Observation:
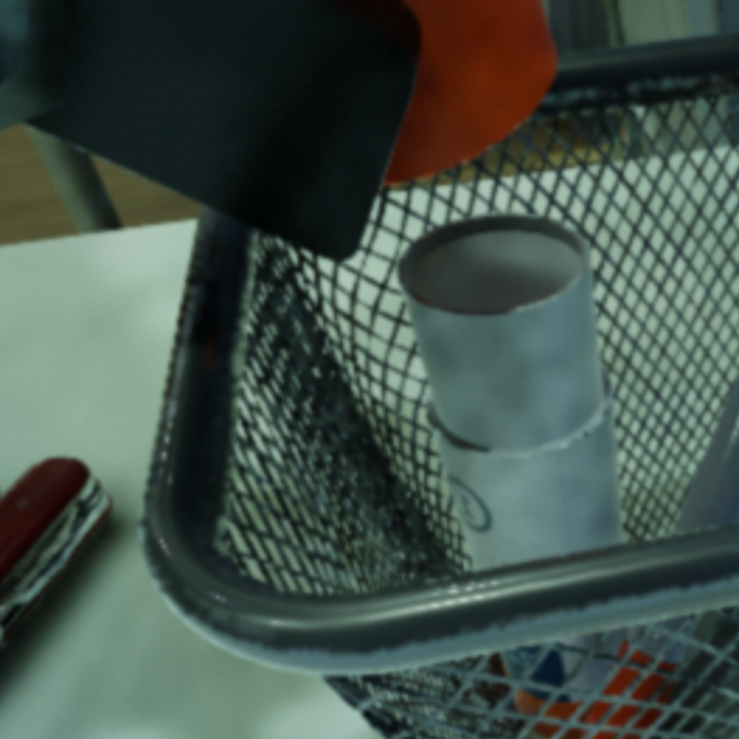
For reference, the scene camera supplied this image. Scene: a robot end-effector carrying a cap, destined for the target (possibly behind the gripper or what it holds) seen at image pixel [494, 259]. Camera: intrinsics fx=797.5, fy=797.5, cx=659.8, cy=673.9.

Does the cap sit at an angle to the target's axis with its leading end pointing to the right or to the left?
right

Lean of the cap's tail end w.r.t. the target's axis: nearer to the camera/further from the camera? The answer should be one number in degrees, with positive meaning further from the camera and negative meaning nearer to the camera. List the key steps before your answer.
If it were straight, the cap would be seen about 71° from end-on
It's seen about 67° from end-on
Its tail end leans 71 - 67 = 4° nearer to the camera, so its leading end points further from the camera
Answer: -4
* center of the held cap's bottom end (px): (431, 99)
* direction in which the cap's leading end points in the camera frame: [0.21, 0.43, 0.88]

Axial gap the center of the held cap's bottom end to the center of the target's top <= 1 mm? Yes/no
no
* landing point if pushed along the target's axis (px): (469, 272)
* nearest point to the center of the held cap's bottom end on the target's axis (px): (461, 88)
